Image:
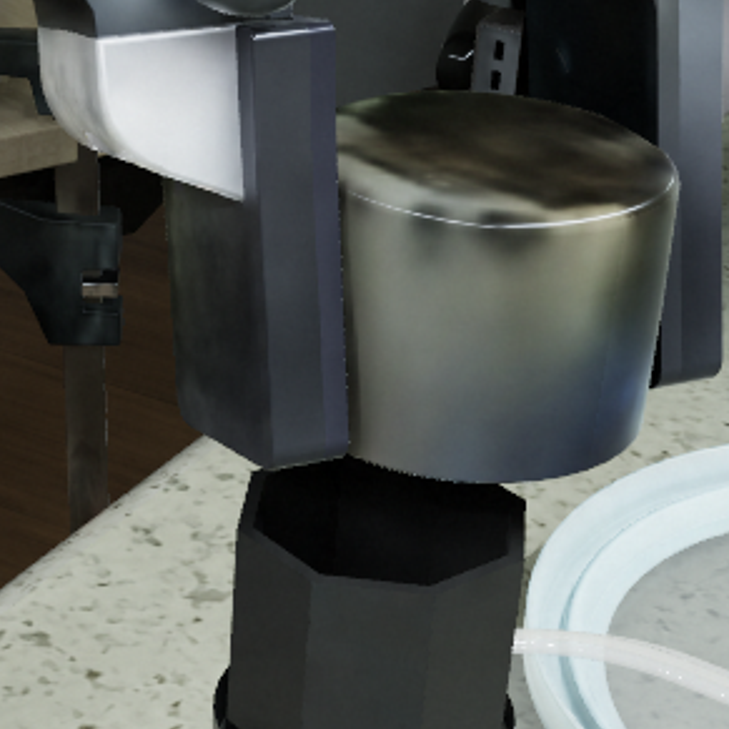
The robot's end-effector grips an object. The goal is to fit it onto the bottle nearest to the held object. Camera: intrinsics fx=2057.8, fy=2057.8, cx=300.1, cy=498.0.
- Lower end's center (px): (461, 400)
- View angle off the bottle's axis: 60°
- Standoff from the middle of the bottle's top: 9.4 mm
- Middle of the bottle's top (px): (384, 514)
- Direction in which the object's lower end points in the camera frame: [-0.06, 0.86, 0.51]
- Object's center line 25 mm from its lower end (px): (490, 147)
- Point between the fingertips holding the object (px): (449, 408)
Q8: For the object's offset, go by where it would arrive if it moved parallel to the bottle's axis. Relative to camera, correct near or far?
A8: Near
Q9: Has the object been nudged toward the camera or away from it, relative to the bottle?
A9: Away from it
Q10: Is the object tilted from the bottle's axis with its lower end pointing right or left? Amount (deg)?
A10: 0°
